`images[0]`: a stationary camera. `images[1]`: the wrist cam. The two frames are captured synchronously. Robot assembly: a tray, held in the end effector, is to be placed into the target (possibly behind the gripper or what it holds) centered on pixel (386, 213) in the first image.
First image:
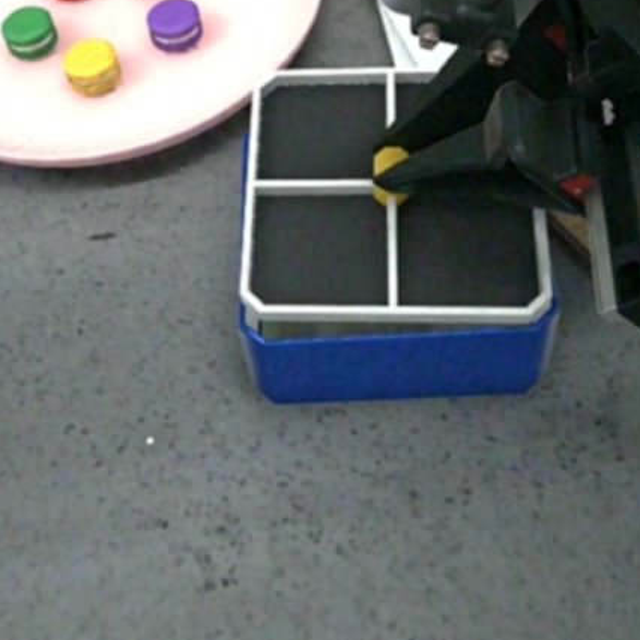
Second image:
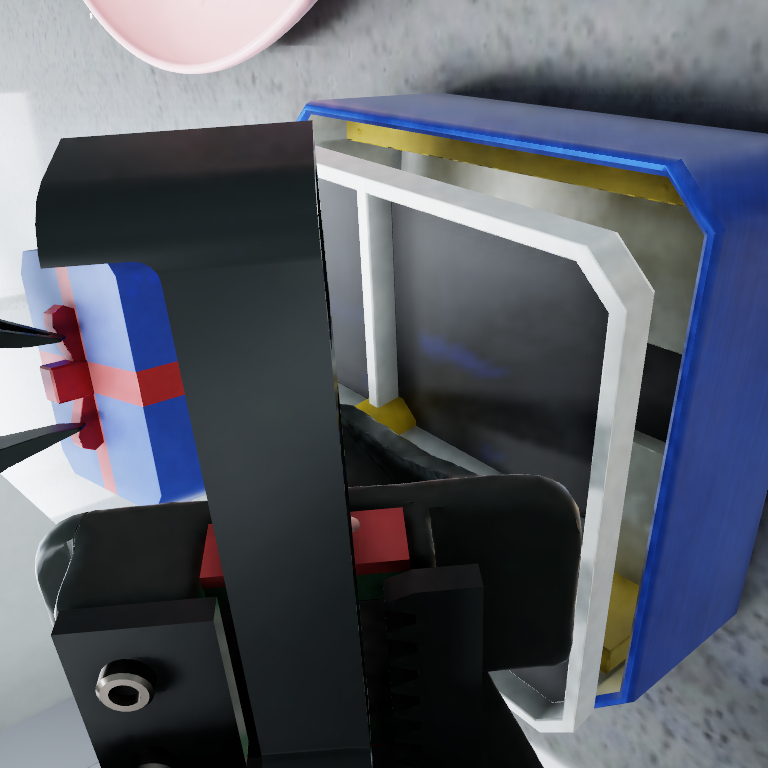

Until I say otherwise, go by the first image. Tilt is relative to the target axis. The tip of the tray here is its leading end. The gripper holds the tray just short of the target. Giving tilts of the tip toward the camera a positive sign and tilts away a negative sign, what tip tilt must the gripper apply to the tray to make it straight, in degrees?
+8°
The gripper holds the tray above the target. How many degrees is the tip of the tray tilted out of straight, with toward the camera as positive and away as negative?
-8°
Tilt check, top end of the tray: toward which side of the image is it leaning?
Right
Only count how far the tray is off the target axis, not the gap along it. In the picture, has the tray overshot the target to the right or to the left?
It has overshot to the right.
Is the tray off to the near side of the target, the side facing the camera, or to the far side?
near
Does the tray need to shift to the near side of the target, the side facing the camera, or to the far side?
far
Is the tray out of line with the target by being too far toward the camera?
Yes
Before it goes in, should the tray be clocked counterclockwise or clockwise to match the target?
counterclockwise
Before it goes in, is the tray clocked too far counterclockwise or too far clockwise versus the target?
clockwise
